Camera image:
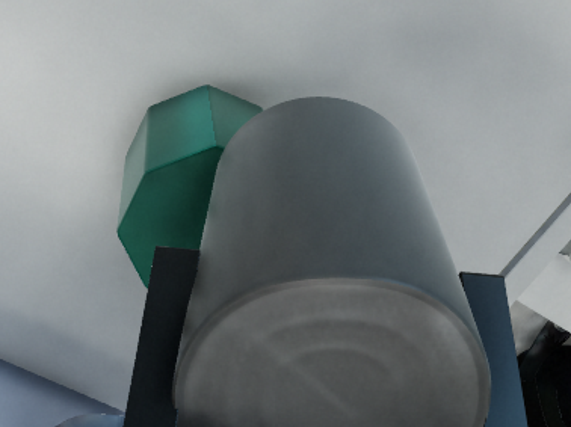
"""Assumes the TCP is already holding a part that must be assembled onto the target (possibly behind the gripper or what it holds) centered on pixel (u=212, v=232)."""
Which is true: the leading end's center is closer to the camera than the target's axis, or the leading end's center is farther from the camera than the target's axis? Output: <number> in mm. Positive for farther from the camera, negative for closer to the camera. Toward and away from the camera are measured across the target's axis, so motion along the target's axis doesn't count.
-6.0
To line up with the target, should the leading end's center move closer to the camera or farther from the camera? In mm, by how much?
6.0 mm farther
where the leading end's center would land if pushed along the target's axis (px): (313, 181)
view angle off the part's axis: 29 deg
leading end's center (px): (316, 190)
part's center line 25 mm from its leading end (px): (321, 256)
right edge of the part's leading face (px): (418, 172)
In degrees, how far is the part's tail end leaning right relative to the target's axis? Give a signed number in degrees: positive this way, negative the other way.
-9
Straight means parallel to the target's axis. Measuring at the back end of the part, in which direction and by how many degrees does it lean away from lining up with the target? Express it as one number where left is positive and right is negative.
+9°
